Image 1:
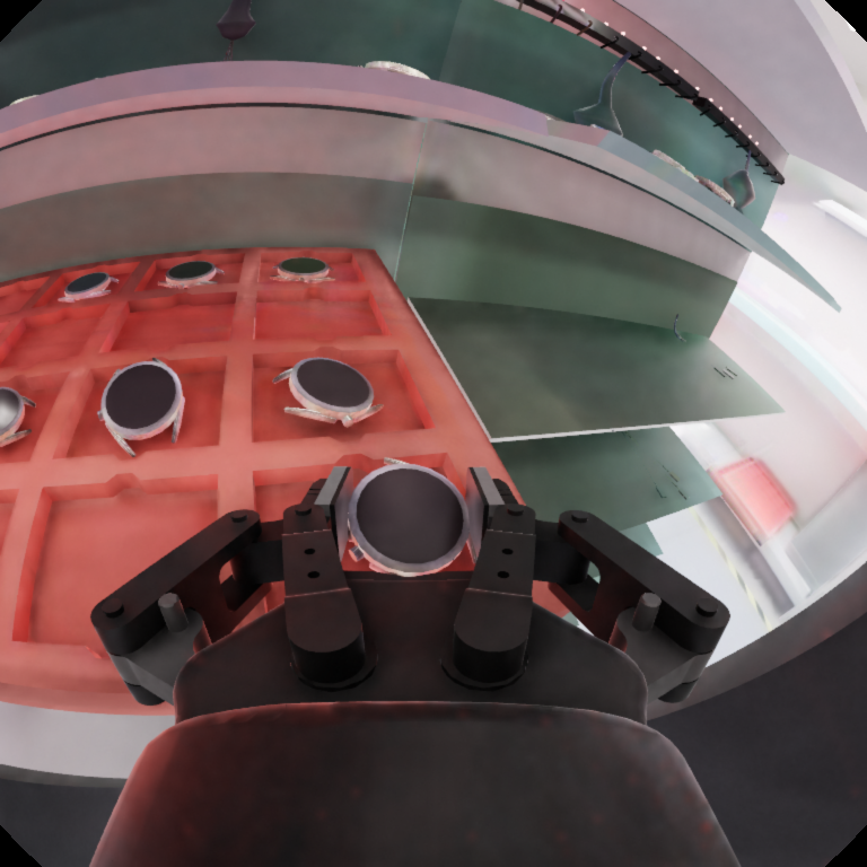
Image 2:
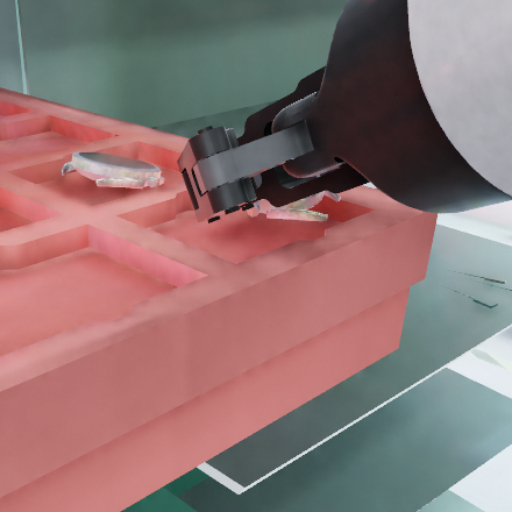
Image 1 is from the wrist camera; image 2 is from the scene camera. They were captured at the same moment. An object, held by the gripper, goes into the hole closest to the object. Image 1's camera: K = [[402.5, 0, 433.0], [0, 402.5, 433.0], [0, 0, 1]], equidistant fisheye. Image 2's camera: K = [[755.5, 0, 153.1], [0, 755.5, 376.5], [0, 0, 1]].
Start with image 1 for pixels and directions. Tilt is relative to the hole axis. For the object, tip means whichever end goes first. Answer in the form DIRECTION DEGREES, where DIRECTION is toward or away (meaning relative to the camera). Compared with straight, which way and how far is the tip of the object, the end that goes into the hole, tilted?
away 6
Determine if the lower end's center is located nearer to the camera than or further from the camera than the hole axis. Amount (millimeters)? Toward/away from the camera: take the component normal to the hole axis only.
further, 3.3 mm
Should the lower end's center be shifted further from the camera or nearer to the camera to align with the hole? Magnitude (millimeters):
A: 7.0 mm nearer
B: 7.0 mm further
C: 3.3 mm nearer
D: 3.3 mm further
C
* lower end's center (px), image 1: (406, 525)
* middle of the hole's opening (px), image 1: (373, 530)
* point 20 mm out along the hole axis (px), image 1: (379, 500)
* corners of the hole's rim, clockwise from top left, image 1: (251, 463), (444, 445), (515, 596), (270, 649)
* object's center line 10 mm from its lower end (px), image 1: (410, 513)
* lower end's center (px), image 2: (269, 199)
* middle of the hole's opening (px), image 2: (246, 212)
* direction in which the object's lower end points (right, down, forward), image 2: [-0.04, 0.79, 0.61]
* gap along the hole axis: 4.0 mm
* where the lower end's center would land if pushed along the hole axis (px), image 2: (268, 208)
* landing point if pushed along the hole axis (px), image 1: (404, 531)
